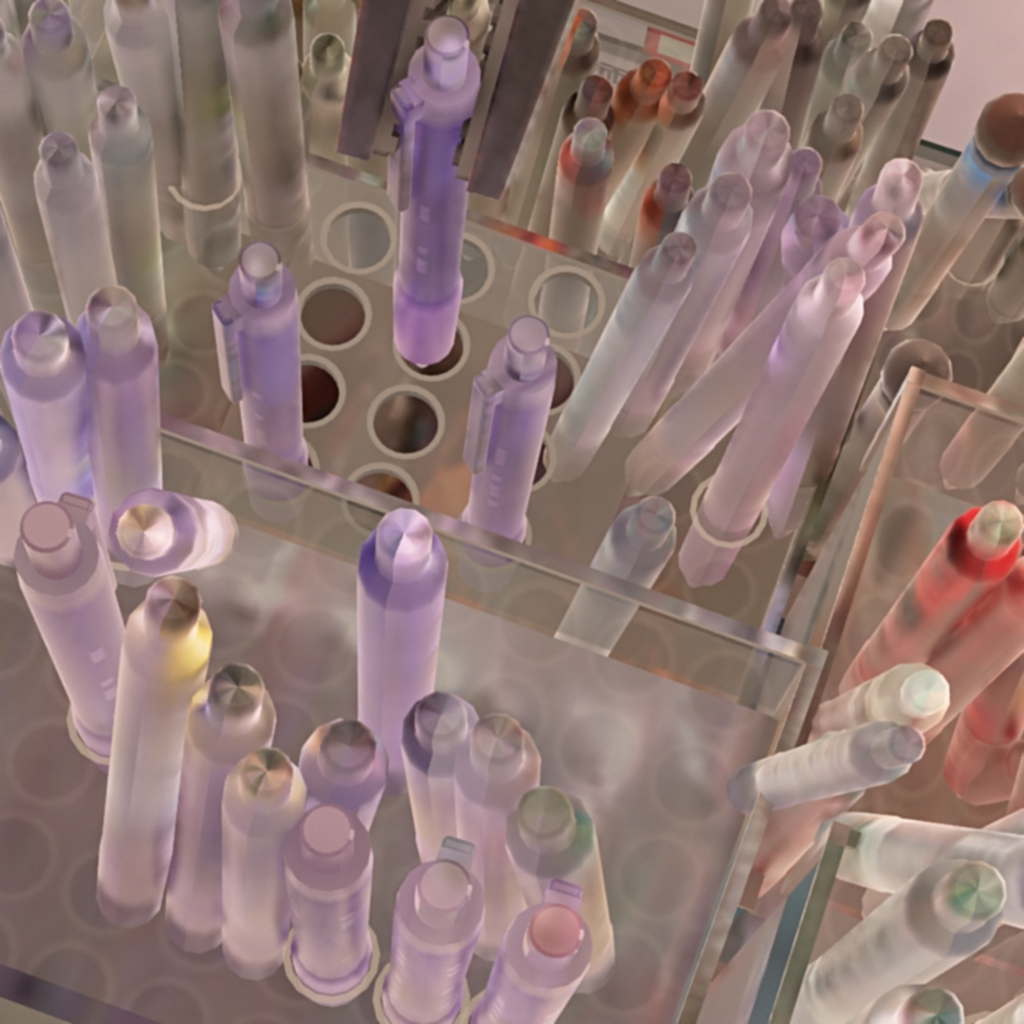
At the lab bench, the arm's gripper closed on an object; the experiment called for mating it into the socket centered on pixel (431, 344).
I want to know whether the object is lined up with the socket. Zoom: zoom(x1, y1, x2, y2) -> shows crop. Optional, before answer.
zoom(300, 280, 500, 480)
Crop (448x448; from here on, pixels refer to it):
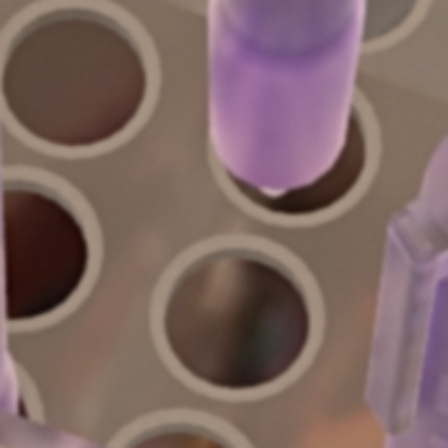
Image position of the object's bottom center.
(273, 187)
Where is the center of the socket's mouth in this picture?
(294, 144)
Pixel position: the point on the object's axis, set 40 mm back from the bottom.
(285, 25)
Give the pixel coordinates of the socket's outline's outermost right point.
(367, 149)
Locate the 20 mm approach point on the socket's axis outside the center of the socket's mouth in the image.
(300, 63)
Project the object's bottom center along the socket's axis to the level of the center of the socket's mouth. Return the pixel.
(271, 206)
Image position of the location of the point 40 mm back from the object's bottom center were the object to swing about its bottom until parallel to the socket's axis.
(285, 22)
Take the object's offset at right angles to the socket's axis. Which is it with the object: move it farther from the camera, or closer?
Move it farther from the camera, 5.3 mm.
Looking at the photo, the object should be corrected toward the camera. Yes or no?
No
